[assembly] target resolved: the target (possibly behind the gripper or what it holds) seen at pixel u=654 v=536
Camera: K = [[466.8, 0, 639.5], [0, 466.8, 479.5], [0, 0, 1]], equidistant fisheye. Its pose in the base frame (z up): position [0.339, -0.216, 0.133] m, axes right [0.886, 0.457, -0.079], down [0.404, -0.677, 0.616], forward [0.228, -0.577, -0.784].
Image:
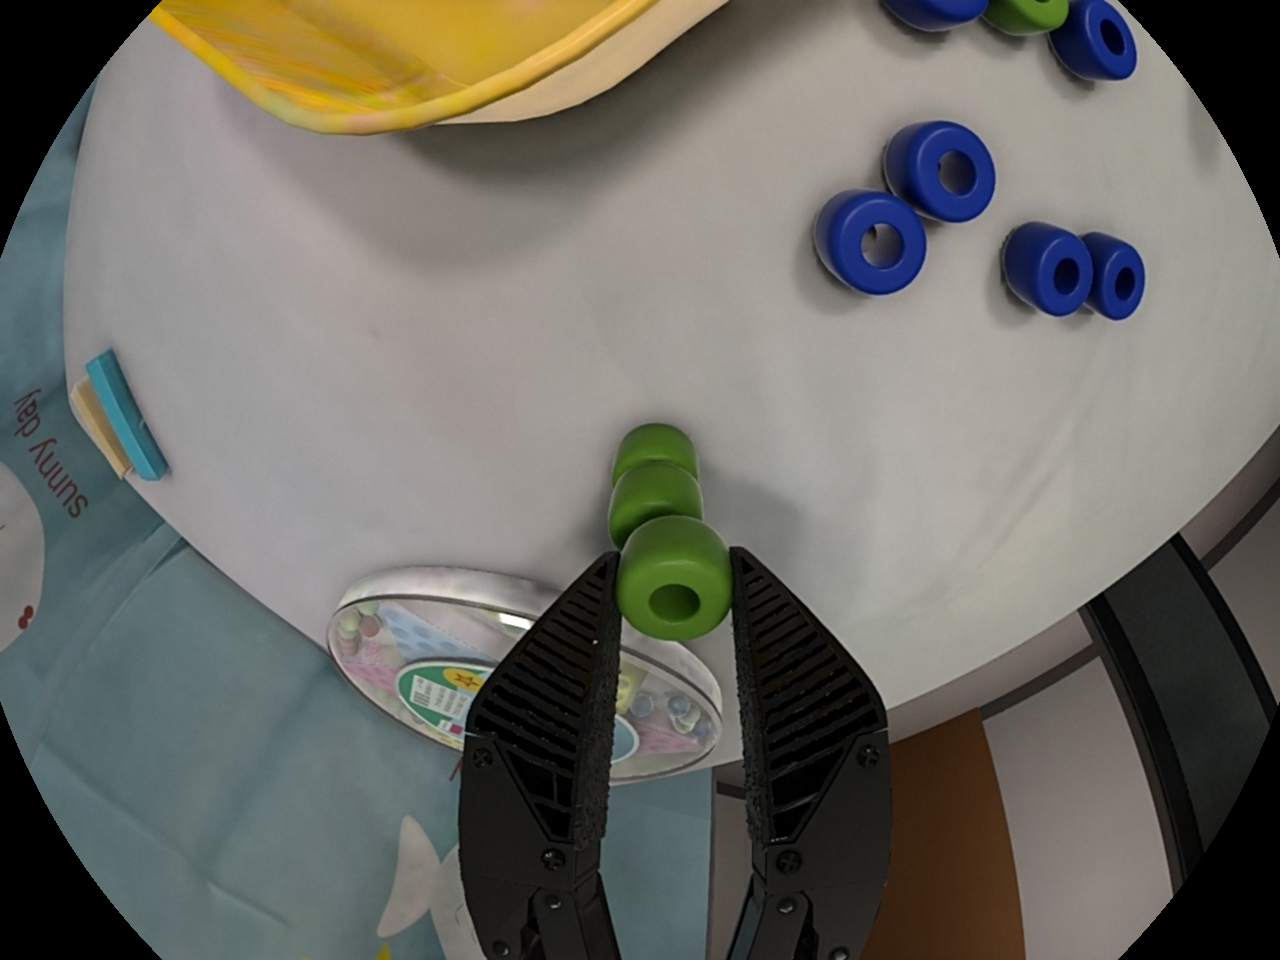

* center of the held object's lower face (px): (675, 556)
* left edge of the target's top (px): (608, 533)
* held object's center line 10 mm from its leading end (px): (675, 579)
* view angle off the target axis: 45 degrees
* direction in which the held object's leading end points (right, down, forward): [0.08, -0.44, 0.89]
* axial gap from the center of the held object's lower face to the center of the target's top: 10.6 mm
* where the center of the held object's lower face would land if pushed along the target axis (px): (676, 528)
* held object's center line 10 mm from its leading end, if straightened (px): (674, 585)

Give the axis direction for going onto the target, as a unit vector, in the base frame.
[0.00, 0.00, -1.00]

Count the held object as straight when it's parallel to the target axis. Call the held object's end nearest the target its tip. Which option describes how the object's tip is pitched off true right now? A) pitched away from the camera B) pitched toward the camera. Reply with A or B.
A

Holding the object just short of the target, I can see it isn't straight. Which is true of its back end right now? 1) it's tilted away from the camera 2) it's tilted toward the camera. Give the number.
2

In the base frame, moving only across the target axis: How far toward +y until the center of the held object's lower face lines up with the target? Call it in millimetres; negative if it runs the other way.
-6.1

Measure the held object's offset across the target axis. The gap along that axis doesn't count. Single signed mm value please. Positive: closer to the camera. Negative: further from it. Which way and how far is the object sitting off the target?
3.8

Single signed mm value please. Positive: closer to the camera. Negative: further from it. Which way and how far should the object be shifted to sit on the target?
-3.8

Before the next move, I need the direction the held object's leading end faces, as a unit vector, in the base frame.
[0.09, -0.18, -0.98]

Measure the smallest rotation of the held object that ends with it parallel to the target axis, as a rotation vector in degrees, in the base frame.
[10, 5, 0]
